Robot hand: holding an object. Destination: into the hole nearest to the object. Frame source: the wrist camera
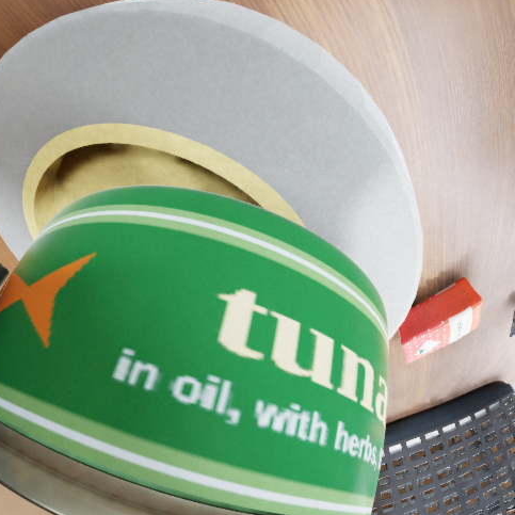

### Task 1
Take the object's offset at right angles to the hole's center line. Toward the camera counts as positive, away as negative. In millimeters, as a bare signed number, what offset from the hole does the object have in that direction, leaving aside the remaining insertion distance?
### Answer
13.8
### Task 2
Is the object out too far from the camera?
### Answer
No
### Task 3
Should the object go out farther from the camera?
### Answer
Yes
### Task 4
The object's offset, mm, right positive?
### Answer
14.7 mm
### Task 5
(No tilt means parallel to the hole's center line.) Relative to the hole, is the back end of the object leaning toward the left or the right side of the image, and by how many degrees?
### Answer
Toward the right side, 5 degrees
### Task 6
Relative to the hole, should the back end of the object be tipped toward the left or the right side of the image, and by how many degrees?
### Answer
Toward the left side, 5 degrees
